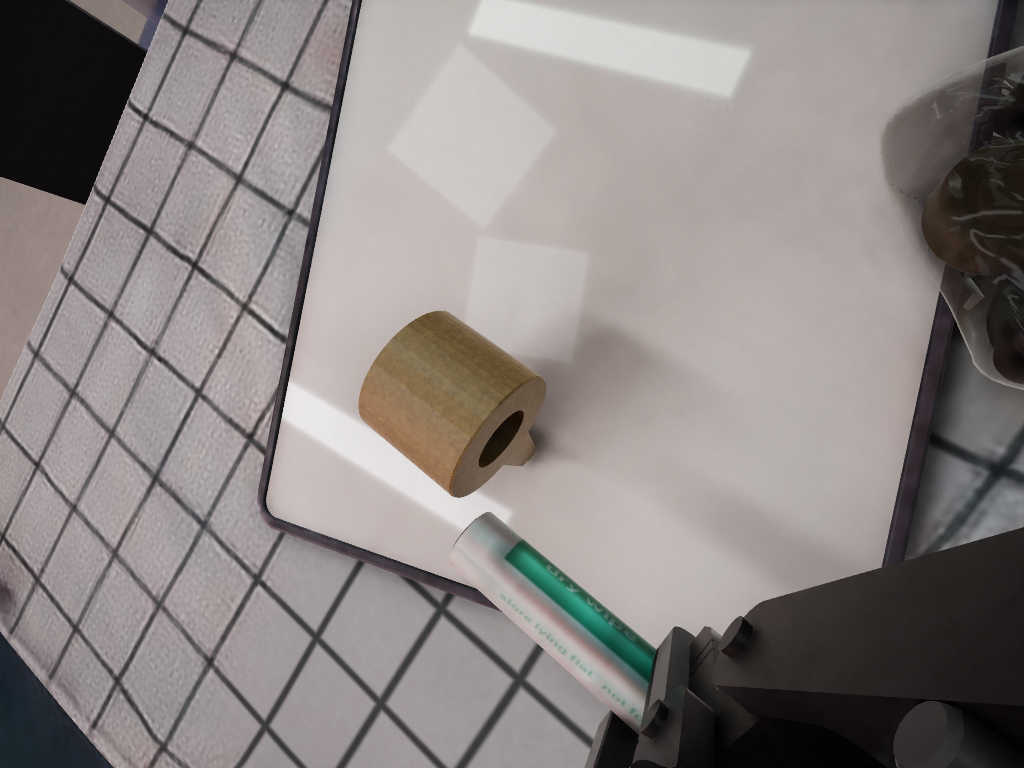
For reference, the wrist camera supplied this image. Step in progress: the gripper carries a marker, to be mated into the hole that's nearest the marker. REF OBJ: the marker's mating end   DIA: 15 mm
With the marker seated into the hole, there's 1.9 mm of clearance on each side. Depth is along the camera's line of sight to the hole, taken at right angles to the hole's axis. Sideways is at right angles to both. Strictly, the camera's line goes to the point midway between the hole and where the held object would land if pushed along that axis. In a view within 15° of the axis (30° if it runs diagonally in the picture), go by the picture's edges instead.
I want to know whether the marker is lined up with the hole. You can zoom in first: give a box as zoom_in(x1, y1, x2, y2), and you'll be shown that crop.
zoom_in(230, 260, 670, 700)
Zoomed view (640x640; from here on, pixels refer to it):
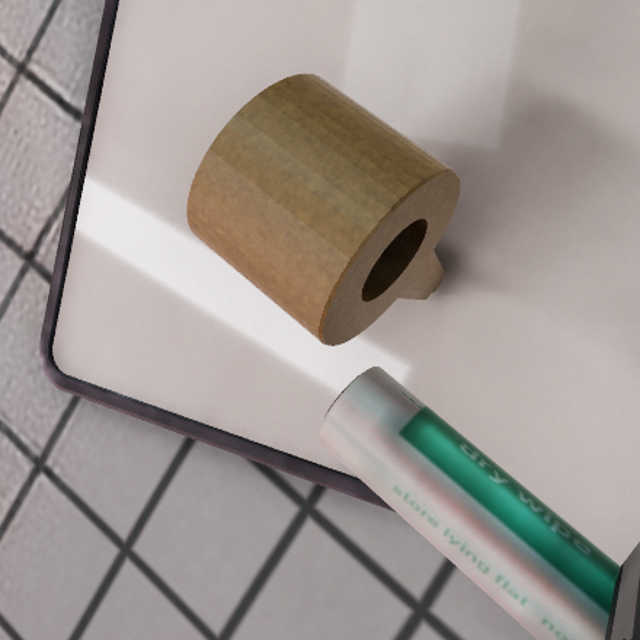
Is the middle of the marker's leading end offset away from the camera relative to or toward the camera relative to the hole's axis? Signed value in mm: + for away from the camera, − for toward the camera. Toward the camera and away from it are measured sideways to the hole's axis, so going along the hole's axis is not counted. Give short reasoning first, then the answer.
Leading end at (345, 399), hole at (395, 260)
Gap along the axis ≈ 11.7 mm
Pushed straight in, it lands at (292, 354)
Its miss has a component of 21.4 px toward the camera
Scale that way ≈ 1.63 px/mm
Offset = 21.4 / 1.63 = 13.1 mm
So: -13.1
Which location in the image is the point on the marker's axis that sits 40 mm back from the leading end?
(550, 576)
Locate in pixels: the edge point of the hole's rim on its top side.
(426, 221)
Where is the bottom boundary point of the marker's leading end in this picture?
(315, 437)
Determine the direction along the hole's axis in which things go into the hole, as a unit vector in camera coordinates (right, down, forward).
[-0.77, -0.55, 0.32]
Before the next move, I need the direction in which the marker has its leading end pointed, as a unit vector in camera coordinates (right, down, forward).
[-0.77, -0.56, 0.31]
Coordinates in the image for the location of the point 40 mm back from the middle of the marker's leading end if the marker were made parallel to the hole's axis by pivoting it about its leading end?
(550, 576)
